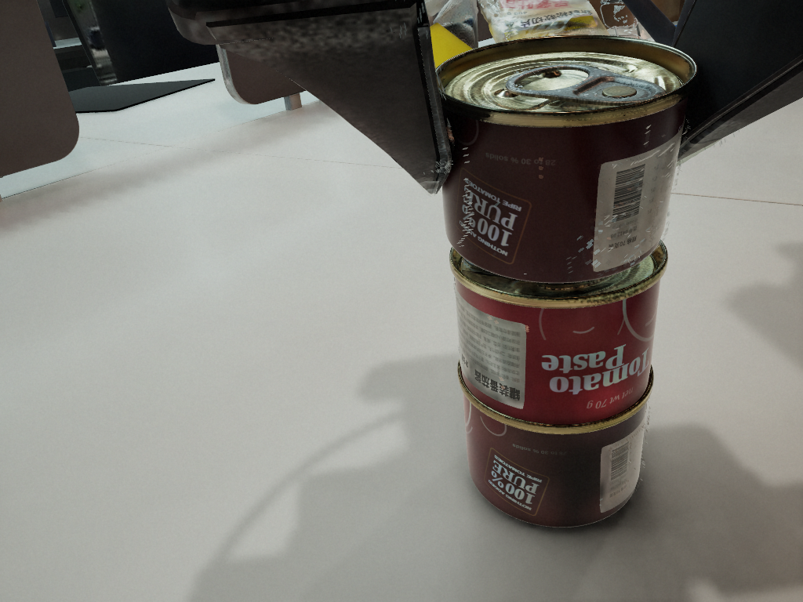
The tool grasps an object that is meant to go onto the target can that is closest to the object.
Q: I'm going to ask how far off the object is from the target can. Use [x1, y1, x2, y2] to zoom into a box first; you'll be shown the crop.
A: [310, 30, 690, 410]
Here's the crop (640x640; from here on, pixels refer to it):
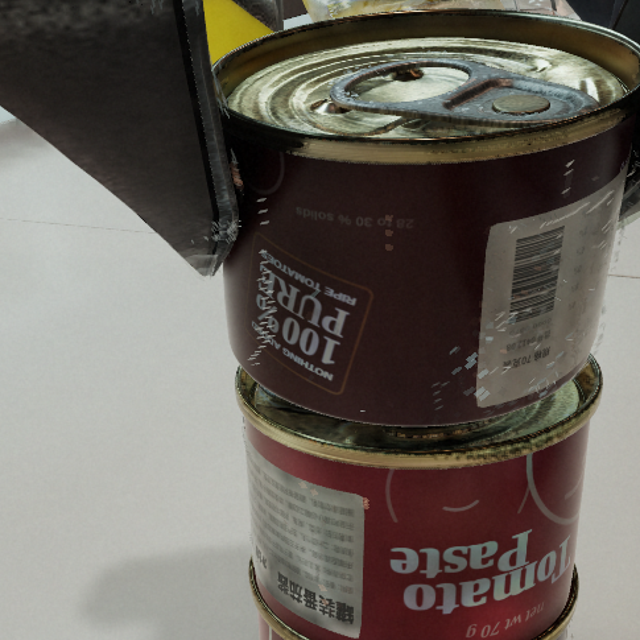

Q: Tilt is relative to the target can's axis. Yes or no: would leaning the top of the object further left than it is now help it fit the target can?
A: yes

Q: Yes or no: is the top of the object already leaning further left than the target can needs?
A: no

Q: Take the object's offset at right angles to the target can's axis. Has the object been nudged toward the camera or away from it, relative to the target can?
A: Toward it

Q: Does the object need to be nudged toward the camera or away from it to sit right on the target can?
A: Away from it

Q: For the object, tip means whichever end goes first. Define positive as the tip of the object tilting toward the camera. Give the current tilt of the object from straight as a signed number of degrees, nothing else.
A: -8

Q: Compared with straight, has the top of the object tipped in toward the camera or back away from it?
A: It has tipped 8 degrees in toward the camera.
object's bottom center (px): [407, 335]
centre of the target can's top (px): [411, 367]
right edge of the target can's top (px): [603, 366]
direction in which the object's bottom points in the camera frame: [0.10, 0.80, 0.59]
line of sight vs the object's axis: 60°
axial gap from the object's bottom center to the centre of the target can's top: 7 mm
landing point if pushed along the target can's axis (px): [406, 375]
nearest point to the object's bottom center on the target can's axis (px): [411, 327]
